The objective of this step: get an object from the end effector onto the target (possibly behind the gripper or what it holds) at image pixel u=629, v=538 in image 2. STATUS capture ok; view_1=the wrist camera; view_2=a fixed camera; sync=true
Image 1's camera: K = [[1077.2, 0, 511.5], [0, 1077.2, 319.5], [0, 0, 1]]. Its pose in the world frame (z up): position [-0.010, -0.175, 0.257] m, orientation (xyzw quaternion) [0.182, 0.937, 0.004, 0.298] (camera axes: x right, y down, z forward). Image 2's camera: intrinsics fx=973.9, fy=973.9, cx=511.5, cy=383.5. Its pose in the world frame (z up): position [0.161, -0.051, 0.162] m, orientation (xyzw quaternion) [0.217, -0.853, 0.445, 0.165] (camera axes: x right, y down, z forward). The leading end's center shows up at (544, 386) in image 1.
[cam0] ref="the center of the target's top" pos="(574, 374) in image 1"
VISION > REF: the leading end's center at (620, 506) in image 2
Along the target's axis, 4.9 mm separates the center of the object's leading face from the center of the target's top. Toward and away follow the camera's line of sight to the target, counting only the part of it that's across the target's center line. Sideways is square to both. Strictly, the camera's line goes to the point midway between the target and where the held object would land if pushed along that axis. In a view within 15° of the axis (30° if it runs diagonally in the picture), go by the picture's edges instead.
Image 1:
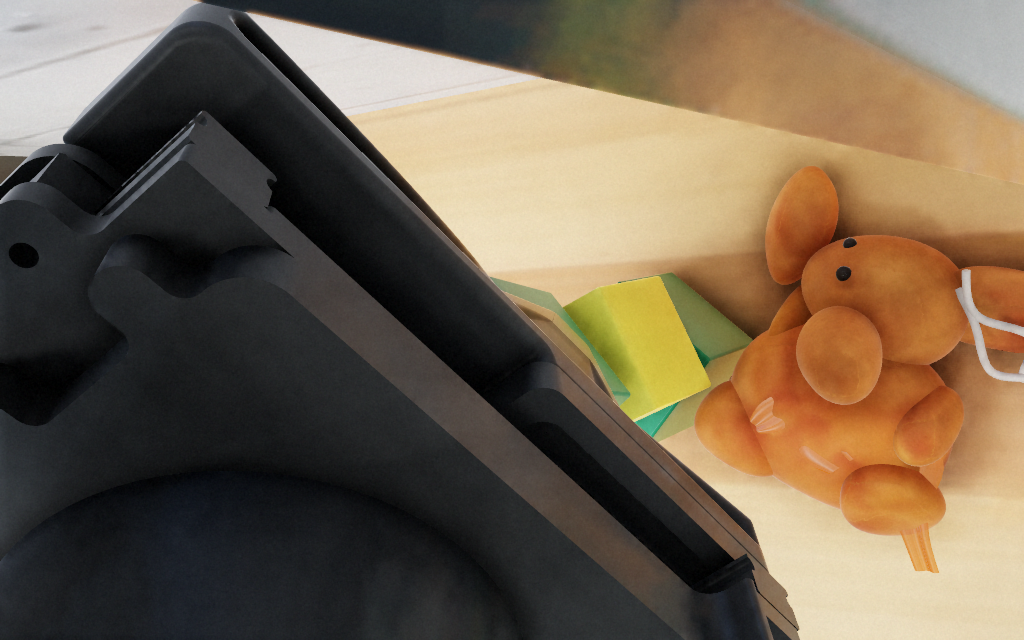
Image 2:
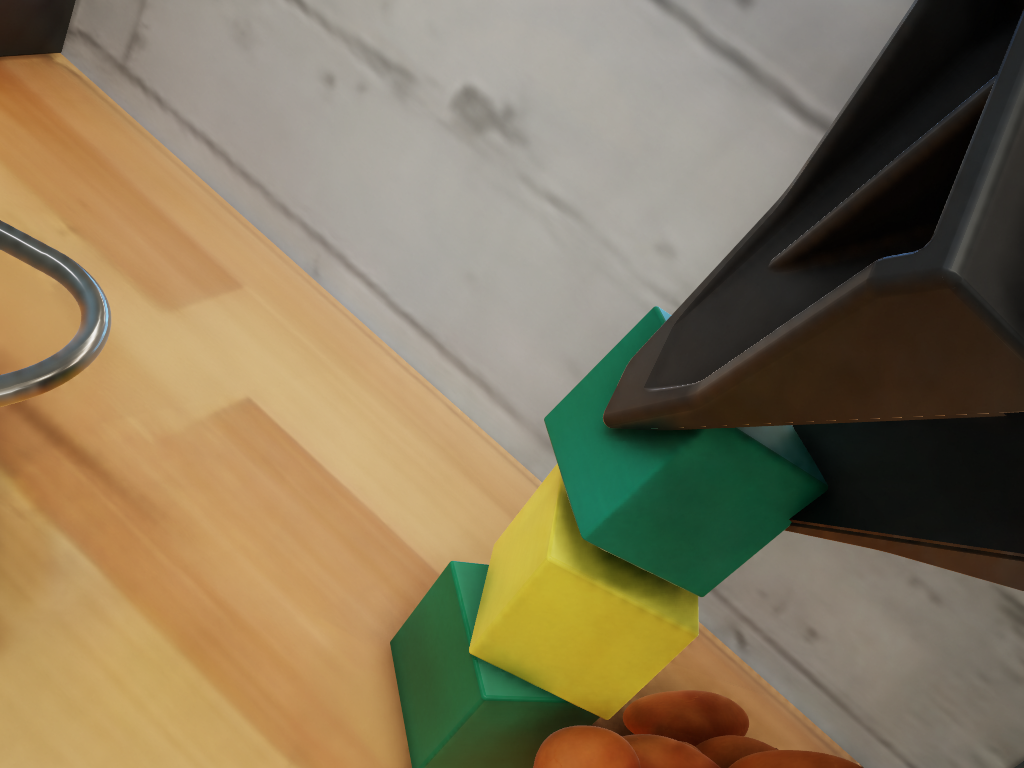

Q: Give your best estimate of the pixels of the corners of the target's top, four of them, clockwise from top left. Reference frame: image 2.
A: (565, 449), (699, 521), (701, 636), (547, 557)
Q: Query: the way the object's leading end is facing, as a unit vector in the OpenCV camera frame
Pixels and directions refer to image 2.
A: [-0.64, 0.67, 0.38]
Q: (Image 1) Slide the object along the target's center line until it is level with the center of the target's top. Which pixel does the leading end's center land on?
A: (556, 382)
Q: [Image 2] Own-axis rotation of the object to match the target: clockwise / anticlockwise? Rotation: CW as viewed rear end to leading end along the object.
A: Clockwise
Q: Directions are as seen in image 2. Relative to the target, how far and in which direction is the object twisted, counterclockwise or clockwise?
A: It's twisted 18° counterclockwise.
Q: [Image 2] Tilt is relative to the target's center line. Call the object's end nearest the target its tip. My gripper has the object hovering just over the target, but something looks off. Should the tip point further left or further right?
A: Further right.
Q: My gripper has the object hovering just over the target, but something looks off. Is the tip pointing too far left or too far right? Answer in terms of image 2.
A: Too far left.
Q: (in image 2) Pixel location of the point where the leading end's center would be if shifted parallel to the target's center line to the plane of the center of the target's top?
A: (604, 524)
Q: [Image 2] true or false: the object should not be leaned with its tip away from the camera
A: false
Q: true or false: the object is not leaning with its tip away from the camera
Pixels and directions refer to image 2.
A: true
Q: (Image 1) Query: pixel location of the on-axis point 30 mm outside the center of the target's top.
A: (495, 398)
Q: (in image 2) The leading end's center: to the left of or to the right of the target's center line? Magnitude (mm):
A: 4.8 mm left
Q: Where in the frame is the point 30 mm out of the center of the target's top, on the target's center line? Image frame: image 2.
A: (732, 424)
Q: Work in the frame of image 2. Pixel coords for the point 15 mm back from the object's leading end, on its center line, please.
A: (681, 450)
